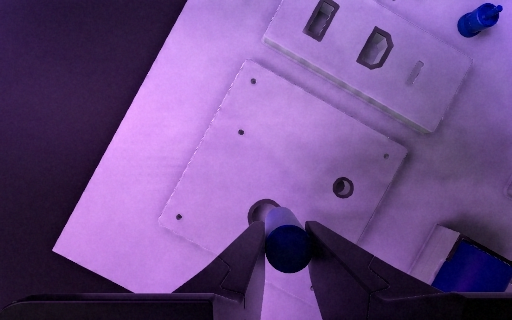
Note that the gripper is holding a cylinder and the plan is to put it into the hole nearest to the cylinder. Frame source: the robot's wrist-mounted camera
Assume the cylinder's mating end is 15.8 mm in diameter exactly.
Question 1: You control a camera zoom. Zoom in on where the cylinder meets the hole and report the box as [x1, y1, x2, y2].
[230, 160, 340, 270]
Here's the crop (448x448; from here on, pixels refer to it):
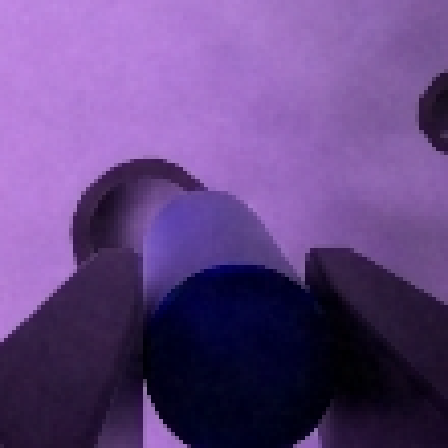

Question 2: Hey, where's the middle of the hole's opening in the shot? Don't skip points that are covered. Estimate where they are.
(146, 235)

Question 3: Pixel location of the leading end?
(206, 253)

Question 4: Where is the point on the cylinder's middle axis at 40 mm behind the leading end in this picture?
(230, 332)

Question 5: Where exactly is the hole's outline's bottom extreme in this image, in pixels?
(146, 294)

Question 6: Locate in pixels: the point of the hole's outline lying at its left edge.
(87, 236)

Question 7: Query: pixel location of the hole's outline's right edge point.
(206, 235)

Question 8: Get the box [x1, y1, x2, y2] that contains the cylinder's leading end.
[143, 190, 270, 318]

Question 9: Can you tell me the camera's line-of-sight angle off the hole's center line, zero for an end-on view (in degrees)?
14°

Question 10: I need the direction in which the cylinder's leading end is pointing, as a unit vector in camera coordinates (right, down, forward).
[0.04, 0.05, 1.00]

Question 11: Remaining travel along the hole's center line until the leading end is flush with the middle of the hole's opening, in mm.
Unclear when looking along the axis: probably 16 to 34 mm. A look from the side would settle it.

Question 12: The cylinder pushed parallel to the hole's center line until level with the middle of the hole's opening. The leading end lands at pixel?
(185, 210)

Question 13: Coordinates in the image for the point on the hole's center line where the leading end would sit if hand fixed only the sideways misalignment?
(161, 283)

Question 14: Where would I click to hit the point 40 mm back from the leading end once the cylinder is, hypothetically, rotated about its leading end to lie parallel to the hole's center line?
(263, 371)

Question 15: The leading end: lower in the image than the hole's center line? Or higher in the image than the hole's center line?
higher

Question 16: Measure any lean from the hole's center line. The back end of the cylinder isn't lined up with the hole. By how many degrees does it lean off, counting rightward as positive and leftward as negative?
-4°

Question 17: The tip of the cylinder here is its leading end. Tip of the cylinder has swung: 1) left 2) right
2

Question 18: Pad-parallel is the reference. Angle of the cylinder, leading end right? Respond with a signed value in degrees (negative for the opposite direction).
1

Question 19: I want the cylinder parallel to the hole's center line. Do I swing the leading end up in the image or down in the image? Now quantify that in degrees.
up, 5°

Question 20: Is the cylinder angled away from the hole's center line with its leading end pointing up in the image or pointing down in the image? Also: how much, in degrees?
down, 5°
